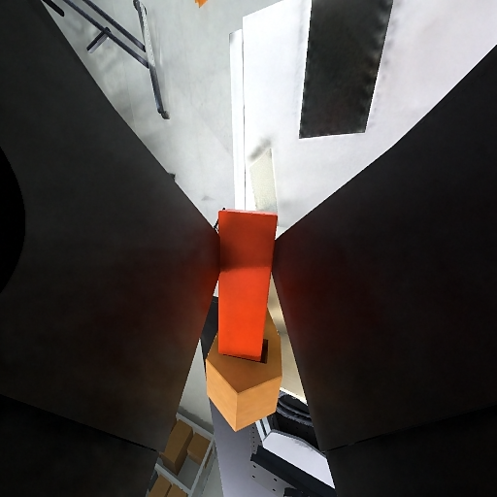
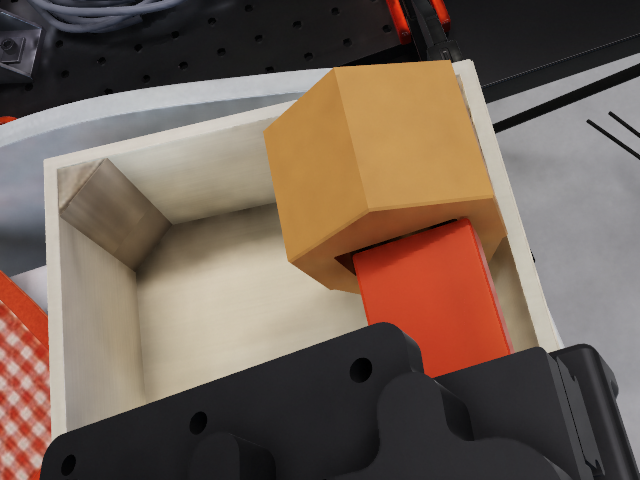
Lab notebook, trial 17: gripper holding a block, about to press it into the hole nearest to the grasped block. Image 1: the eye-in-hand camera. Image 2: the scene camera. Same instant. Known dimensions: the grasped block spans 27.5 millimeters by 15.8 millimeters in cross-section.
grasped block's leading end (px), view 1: (241, 346)
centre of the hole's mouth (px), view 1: (246, 346)
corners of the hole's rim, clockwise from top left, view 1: (229, 332), (268, 339), (267, 364), (222, 354)
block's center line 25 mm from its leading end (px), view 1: (243, 317)
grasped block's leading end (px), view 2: (416, 245)
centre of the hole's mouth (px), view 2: (402, 249)
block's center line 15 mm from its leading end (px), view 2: (433, 306)
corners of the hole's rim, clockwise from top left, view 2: (332, 257), (456, 217), (468, 241), (356, 276)
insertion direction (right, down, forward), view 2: [-0.19, -0.91, 0.37]
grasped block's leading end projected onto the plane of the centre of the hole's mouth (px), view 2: (415, 243)
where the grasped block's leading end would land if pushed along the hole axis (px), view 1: (241, 347)
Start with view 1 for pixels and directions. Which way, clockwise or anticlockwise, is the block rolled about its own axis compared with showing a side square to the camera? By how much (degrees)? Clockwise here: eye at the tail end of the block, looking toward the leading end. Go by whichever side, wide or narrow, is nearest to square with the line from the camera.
clockwise, 8 degrees
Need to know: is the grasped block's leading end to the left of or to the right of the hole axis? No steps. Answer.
left
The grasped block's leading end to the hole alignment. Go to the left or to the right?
right
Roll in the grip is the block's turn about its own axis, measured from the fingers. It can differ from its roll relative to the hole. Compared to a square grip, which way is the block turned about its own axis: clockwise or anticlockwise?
clockwise
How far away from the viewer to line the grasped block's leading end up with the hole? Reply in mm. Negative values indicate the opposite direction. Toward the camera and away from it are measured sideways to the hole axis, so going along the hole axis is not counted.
1
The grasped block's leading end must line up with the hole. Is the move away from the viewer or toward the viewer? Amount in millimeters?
away, 1 mm
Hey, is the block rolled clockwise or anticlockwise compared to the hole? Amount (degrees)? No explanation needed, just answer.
0 degrees
